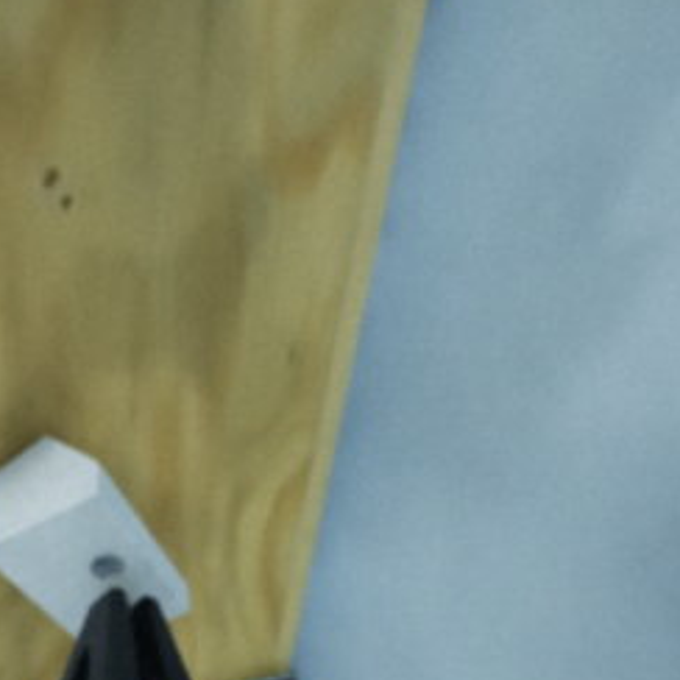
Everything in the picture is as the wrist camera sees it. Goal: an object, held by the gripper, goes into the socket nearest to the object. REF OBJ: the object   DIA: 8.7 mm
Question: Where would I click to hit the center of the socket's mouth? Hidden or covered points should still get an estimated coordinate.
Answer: x=108, y=568
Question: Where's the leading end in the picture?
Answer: x=115, y=586
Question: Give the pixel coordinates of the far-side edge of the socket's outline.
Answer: x=108, y=580
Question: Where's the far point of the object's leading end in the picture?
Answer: x=116, y=599
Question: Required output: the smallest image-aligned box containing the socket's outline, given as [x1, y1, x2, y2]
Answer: [90, 555, 126, 580]
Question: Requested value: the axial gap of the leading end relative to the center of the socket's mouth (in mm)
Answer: 7.3 mm
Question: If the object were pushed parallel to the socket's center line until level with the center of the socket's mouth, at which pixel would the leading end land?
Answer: x=115, y=567
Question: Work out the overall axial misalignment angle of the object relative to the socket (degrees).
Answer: 16°
